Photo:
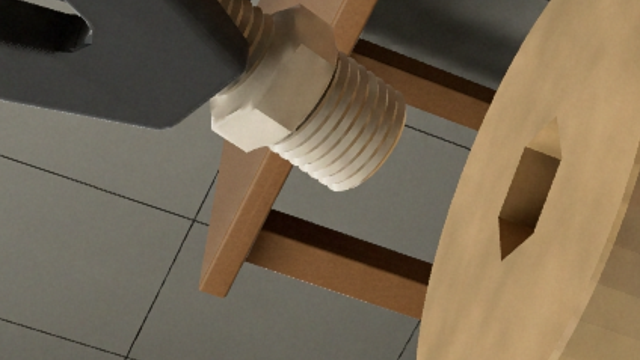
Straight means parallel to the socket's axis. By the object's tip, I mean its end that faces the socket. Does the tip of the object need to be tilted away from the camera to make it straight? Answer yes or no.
no
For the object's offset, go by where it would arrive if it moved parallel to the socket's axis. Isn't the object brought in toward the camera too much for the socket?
No
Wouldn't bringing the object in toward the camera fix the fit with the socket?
Yes
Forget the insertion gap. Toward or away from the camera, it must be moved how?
Toward the camera
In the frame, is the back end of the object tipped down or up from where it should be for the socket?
up
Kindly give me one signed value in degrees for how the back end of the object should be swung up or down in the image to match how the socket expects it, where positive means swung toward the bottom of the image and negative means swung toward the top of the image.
+13°
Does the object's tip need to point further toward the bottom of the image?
No
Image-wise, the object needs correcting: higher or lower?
Higher
